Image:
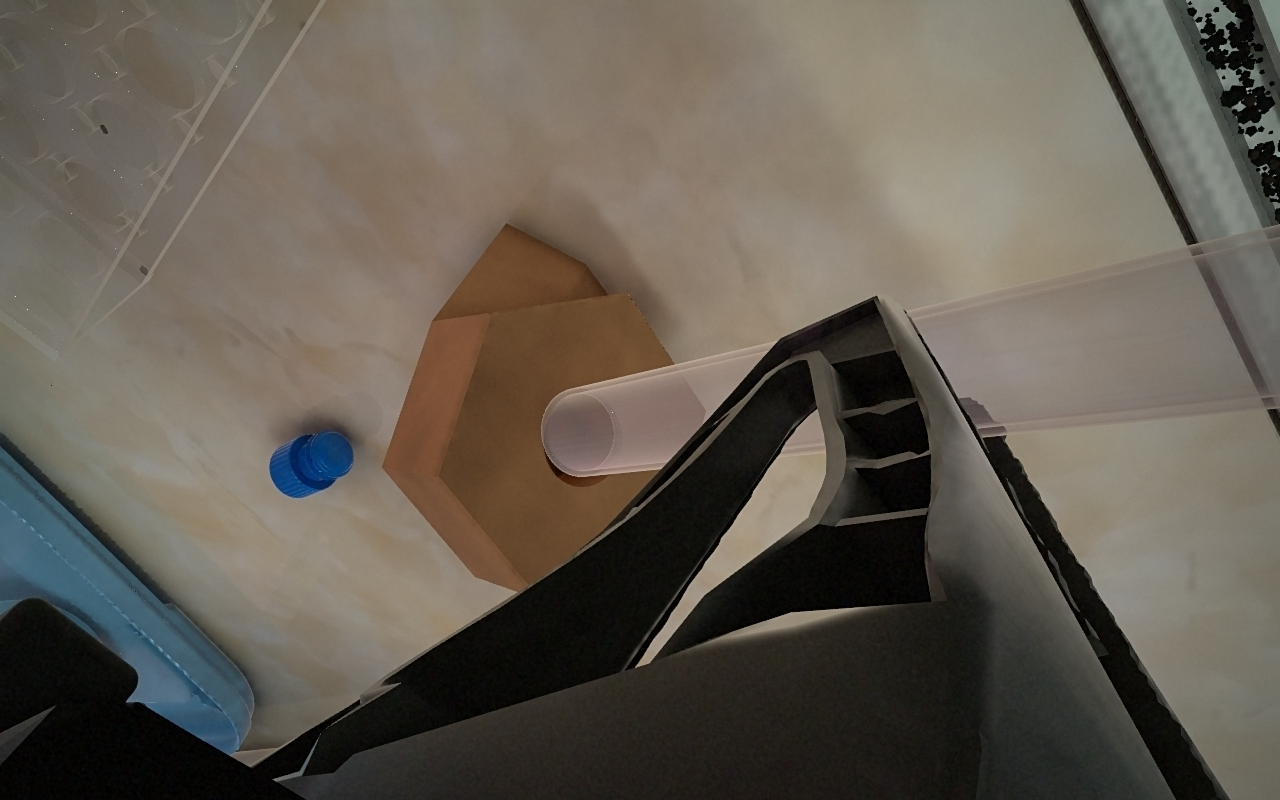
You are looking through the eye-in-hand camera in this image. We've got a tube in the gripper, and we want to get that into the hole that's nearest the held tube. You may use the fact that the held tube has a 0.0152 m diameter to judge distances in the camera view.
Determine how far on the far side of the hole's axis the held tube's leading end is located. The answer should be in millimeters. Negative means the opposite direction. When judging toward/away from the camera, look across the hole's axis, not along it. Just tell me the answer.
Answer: -2.7

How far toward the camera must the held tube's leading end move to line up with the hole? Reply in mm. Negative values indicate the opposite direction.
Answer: -2.7

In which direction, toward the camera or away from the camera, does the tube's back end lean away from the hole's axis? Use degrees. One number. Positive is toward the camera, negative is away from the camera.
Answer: 2

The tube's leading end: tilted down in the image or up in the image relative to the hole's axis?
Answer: down

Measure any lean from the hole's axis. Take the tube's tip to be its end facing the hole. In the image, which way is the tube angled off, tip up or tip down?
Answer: Tip down

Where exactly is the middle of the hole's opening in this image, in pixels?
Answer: (584, 440)

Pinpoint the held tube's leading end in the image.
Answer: (580, 432)

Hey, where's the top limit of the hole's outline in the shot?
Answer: (587, 394)

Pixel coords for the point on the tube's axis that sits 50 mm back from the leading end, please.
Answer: (773, 400)

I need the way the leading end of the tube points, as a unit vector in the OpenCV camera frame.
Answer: [-0.55, 0.11, 0.83]

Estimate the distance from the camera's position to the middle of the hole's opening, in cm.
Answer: 17.4 cm

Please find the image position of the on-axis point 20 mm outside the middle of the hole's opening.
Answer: (650, 445)

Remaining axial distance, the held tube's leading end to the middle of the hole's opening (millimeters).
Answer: 2.9 mm

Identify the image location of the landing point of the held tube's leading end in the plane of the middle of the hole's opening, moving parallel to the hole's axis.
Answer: (571, 431)
